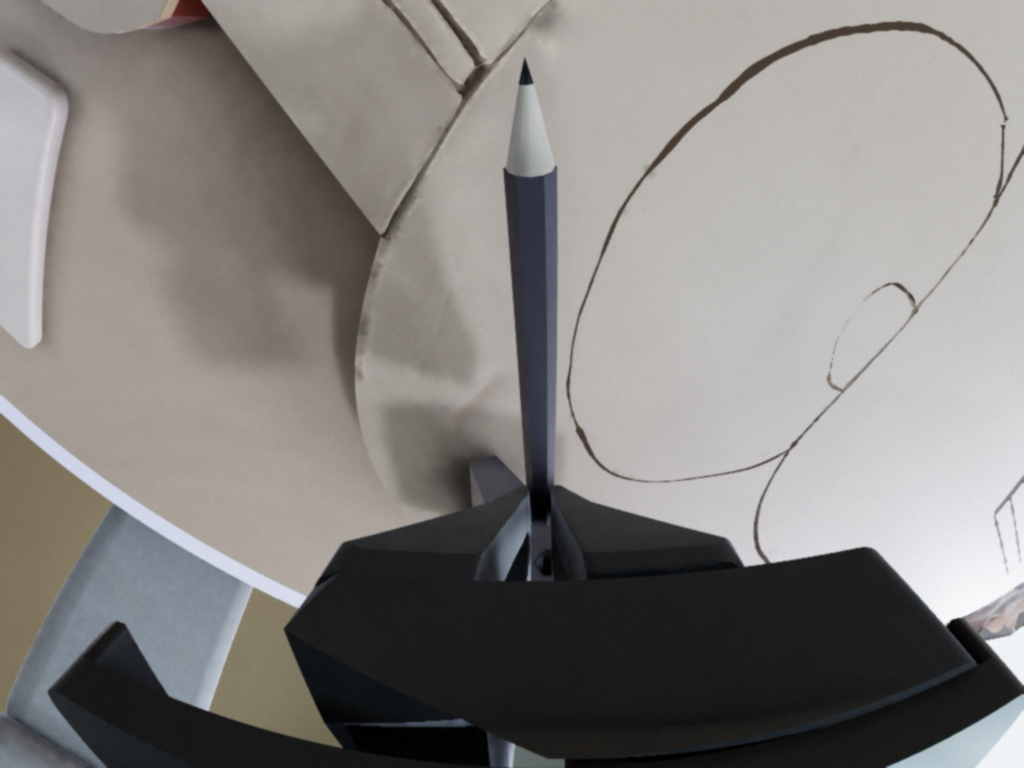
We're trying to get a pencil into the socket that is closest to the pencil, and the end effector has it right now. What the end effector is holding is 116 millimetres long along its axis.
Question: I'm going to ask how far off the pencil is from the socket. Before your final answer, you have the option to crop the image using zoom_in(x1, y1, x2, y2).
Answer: zoom_in(400, 410, 620, 630)
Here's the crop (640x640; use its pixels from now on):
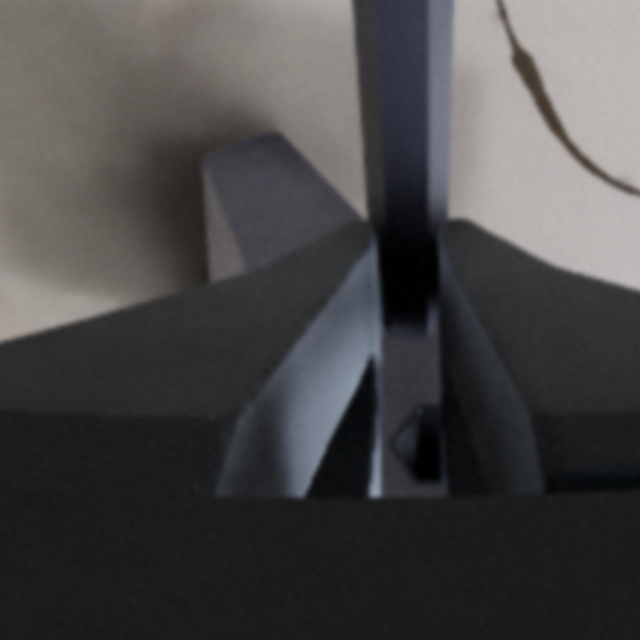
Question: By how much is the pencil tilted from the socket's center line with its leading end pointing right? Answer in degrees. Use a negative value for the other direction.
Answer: 2
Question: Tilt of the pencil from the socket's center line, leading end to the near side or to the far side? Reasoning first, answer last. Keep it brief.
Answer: If it were straight, the pencil would be seen about 38° from end-on
It's seen about 25° from end-on
Its tail end leans 38 - 25 = 13° to the near side, so its leading end points to the far side
Answer: Far side
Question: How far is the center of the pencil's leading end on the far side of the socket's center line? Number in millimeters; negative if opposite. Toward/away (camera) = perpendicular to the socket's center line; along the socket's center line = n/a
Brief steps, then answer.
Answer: Leading end at [409, 312], socket at [446, 443]
Gap along the axis ≈ 17.9 mm
Pushed straight in, it lands at [399, 413]
Its miss has a component of 25.5 px to the far side
Scale that way ≈ 7.61 px/mm
Offset = 25.5 / 7.61 = 3.4 mm
Answer: 3.4
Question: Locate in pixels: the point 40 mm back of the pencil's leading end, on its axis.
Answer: [405, 82]
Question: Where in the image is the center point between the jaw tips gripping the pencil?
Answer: [409, 281]
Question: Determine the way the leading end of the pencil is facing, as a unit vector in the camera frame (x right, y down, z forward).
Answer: [0.06, 0.66, 0.75]
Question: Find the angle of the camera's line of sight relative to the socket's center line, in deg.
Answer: 33 deg
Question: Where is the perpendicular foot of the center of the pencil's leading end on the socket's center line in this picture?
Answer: [460, 344]
